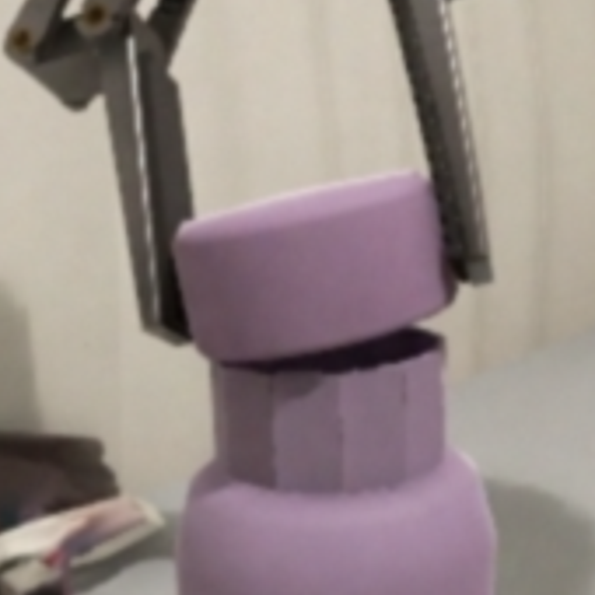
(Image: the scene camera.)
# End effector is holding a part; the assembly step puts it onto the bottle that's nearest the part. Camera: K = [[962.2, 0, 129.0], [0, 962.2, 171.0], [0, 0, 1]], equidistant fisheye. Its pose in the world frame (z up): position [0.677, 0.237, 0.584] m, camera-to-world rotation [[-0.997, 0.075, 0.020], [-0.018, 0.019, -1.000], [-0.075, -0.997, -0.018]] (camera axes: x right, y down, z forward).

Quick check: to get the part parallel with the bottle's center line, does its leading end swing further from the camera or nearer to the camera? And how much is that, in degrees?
0.7° further

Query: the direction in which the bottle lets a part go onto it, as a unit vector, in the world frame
[0.00, 0.00, -1.00]

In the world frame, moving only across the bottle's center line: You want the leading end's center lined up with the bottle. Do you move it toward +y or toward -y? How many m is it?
Hard to tell from this view: somewhere between 0.004 m -y and 0.008 m +y. I'd look again from closer, or from another side.

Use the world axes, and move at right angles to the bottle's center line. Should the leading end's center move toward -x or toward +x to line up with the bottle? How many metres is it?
0.000 m

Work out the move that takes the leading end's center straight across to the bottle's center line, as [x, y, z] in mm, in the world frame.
[0.0, -0.3, 0.0]

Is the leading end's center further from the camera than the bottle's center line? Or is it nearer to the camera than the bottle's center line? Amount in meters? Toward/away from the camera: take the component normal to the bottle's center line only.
Can't tell exactly from this view: somewhere between 0.008 m nearer and 0.007 m further. I'd look again from closer, or from another side.

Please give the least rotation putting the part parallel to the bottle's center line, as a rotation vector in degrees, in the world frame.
[-2, -9, 0]

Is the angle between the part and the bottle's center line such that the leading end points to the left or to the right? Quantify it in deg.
9.0° right

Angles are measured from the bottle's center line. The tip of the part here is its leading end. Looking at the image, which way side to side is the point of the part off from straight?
Right
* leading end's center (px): (327, 323)
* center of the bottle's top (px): (328, 346)
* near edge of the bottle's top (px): (329, 374)
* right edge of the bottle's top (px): (446, 338)
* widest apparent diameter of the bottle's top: 236 px
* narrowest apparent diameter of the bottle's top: 50 px
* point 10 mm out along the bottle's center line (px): (326, 299)
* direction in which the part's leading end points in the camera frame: [0.23, 0.97, -0.03]
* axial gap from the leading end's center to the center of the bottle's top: 0.005 m
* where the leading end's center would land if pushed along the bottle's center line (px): (328, 346)
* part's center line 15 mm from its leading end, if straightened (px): (323, 251)
